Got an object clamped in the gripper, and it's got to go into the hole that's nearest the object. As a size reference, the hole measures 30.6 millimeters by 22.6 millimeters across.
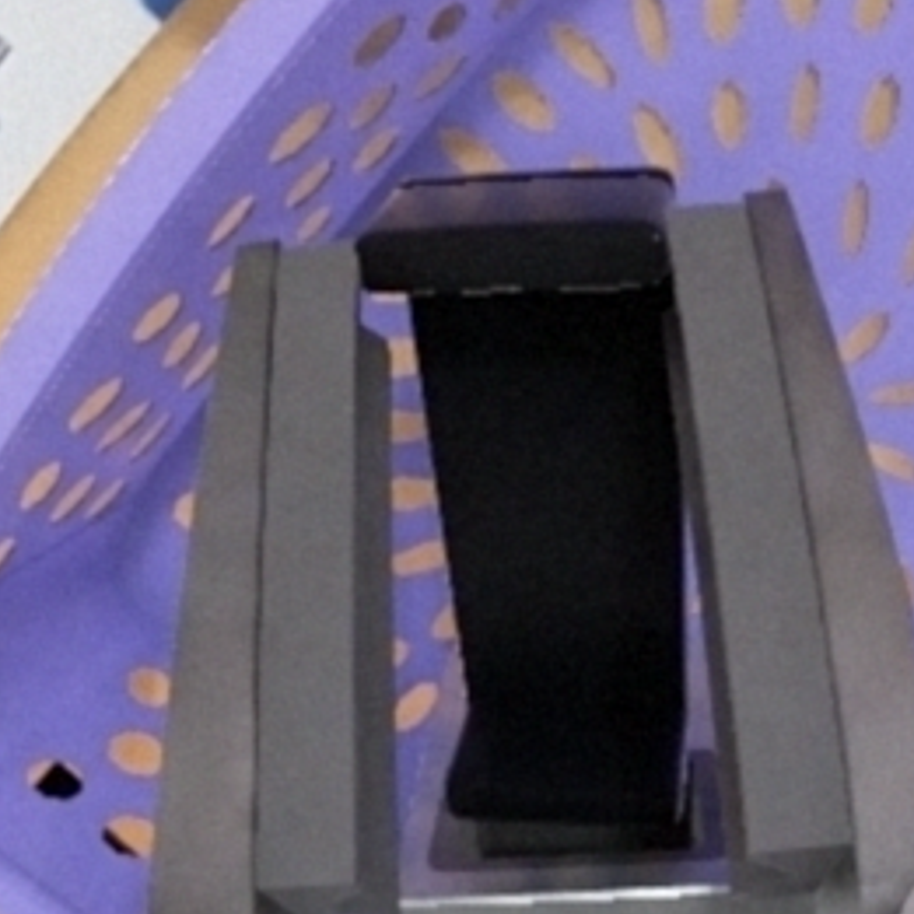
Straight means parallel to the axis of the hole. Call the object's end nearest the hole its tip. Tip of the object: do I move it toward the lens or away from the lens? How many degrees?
Toward the lens, 12°
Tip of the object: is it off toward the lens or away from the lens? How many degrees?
Away from the lens, 12°
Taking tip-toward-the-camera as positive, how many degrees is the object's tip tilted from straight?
-12 degrees
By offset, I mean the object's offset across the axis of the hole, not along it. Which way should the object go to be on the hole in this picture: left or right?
right
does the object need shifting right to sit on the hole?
yes
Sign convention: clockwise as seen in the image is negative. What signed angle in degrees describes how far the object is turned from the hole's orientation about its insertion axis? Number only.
-7
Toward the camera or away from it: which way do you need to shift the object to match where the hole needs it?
Toward
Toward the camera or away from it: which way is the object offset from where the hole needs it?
Away
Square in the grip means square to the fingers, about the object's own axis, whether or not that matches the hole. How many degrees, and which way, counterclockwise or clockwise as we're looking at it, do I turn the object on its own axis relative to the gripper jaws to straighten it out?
9 degrees counterclockwise
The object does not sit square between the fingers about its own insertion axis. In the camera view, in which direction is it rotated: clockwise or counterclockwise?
Clockwise
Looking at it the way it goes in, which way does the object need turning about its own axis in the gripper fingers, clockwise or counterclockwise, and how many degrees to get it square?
9° counterclockwise
